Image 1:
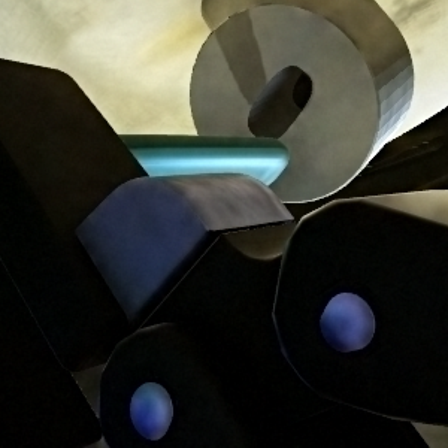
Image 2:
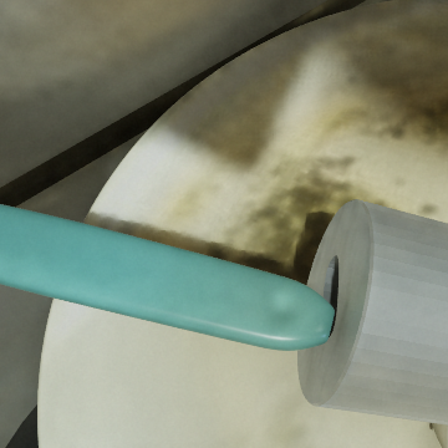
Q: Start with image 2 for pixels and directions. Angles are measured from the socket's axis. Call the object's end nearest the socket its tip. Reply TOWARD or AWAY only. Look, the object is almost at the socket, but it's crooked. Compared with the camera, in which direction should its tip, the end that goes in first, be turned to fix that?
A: AWAY
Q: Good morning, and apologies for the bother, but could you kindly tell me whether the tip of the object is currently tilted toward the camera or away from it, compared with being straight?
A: Toward
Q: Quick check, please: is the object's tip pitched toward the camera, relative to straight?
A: Yes
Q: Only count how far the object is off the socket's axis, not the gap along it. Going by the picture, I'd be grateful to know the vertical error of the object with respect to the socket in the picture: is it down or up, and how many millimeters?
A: Down, 5.9 mm
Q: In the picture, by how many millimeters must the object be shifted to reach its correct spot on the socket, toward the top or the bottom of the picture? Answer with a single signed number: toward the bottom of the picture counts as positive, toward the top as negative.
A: -5.9 mm
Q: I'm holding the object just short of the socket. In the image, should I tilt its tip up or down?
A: Up
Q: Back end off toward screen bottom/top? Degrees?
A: Toward screen top, 3°
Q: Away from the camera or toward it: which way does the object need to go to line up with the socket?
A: away
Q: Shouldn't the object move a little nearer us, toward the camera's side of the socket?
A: No
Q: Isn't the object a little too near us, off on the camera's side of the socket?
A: Yes
